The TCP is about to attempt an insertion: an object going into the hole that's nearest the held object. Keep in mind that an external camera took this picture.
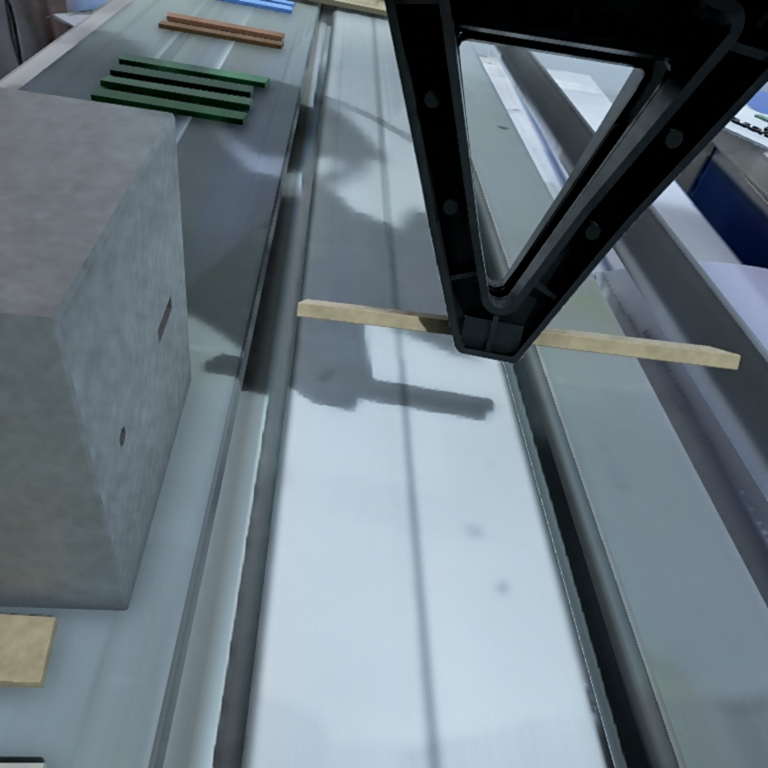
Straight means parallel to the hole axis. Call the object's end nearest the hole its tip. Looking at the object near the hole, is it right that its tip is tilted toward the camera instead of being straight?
No
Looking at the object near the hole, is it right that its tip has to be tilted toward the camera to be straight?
Yes
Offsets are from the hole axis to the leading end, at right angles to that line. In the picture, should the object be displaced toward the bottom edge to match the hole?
Yes
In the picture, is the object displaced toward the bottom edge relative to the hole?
No
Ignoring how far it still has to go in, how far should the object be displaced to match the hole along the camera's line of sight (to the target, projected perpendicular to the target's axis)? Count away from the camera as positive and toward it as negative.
+3.1 mm
